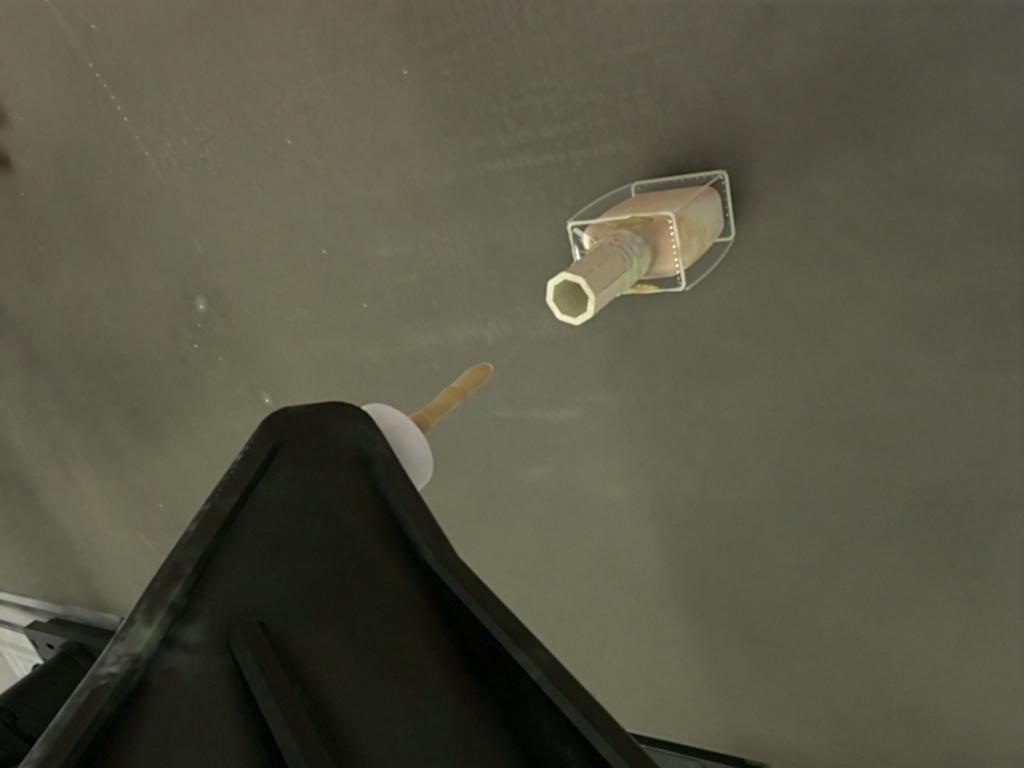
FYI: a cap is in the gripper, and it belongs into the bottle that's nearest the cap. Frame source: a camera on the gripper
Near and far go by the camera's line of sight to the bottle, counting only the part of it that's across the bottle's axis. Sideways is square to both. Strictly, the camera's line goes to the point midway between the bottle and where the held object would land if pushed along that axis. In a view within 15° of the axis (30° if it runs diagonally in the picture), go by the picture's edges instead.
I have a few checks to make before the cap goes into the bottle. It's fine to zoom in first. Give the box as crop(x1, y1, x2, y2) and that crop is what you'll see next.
crop(340, 180, 640, 480)
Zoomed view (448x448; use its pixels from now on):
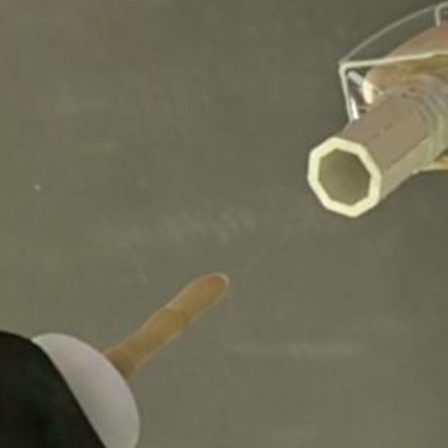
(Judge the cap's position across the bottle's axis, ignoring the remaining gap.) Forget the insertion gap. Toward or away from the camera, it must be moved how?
Toward the camera
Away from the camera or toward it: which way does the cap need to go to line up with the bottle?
toward
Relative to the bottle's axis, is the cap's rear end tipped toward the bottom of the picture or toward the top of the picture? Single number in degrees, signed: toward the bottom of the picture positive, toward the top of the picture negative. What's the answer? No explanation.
1
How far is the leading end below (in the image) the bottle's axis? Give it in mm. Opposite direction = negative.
0.3
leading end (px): (219, 279)
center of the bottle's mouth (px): (344, 177)
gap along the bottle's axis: 26.1 mm
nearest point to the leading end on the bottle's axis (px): (240, 259)
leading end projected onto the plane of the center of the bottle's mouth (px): (324, 196)
